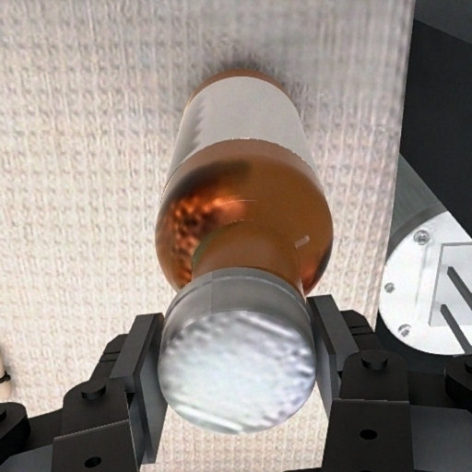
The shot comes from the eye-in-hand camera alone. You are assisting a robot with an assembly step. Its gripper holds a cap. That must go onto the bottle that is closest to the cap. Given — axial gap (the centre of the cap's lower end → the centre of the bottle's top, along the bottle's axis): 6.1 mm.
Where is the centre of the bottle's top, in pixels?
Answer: (247, 316)
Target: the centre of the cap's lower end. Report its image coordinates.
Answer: (237, 331)
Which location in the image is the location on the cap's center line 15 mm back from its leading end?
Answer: (239, 366)
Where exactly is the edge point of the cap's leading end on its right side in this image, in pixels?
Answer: (311, 326)
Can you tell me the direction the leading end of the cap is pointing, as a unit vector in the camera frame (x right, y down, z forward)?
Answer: [-0.03, -0.43, 0.90]
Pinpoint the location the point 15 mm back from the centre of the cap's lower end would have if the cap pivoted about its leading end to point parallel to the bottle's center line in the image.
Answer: (239, 368)
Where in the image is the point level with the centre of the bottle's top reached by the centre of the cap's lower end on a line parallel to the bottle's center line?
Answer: (236, 318)
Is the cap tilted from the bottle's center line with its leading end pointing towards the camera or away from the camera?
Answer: Away
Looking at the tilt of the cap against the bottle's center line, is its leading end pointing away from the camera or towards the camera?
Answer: Away
